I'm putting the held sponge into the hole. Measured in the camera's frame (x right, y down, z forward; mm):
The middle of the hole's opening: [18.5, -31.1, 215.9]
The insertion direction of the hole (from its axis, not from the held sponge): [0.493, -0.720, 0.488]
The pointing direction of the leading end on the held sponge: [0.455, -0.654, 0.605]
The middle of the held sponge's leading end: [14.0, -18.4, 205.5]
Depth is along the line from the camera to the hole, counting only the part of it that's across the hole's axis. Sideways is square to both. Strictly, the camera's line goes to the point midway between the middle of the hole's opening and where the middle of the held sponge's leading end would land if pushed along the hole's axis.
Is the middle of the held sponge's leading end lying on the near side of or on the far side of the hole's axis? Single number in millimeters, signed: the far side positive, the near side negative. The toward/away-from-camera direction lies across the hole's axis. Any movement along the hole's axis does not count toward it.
-2.8
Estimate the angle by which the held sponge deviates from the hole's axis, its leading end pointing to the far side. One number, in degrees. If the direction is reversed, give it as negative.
8
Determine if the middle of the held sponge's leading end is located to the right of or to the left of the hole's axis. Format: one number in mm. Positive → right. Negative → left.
3.4
